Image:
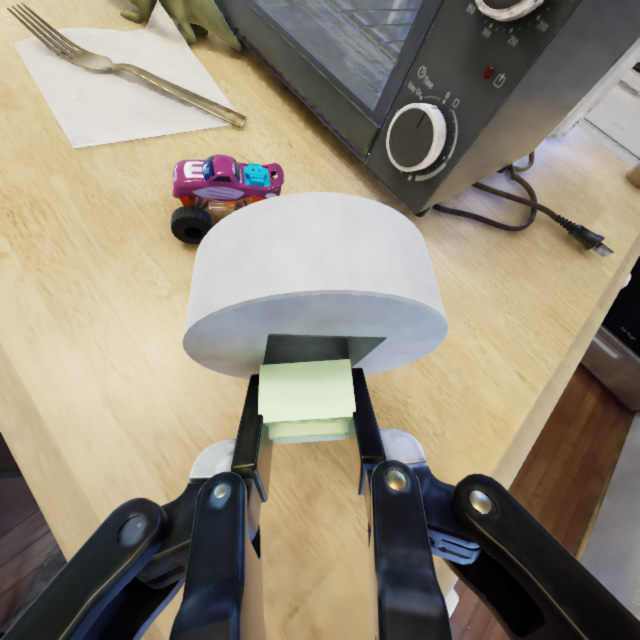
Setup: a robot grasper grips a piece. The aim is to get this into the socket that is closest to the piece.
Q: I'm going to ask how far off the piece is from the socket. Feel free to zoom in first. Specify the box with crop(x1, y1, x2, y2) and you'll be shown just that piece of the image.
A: crop(240, 260, 460, 480)
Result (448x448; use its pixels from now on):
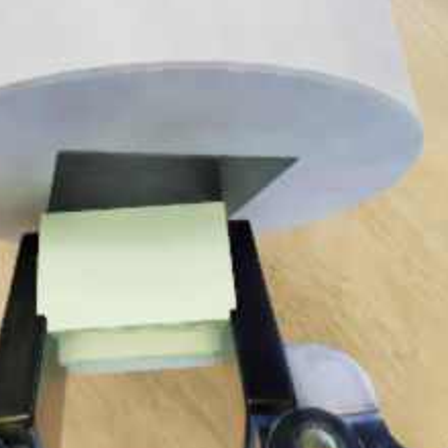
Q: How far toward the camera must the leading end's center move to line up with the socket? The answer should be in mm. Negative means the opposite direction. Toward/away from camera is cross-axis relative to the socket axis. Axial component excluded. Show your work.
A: Leading end at (138, 233), socket at (158, 193)
Gap along the axis ≈ 3.0 mm
Pushed straight in, it lands at (137, 217)
Its miss has a component of 23.1 px away from the camera
Scale that way ≈ 1.55 px/mm
Offset = 23.1 / 1.55 = 14.9 mm
Answer: +14.9
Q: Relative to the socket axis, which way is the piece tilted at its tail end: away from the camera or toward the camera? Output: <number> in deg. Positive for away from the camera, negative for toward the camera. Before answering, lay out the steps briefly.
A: If it were straight, the piece would be seen about 76° from end-on
It's seen about 74° from end-on
Its tail end leans 76 - 74 = 2° toward the camera, so its leading end points away from the camera
Answer: -2
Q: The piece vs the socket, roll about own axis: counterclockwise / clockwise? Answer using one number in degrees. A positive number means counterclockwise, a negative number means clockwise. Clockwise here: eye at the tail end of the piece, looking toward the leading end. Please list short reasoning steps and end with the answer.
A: Across its leading end, its midline runs from (56, 238) to (219, 227)
Matched to the socket, that would run from (55, 232) to (215, 233)
So it's rolled about 14° counterclockwise
Answer: +14
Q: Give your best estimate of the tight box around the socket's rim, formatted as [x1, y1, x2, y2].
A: [45, 150, 301, 222]
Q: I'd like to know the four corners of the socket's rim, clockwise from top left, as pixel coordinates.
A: (57, 150), (301, 157), (224, 222), (45, 221)
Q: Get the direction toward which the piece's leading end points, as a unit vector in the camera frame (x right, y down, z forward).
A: [-0.06, -0.89, 0.45]
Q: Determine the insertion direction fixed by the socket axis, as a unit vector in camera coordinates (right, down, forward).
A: [-0.06, -0.91, 0.42]
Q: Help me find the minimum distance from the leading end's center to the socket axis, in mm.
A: 15.4 mm
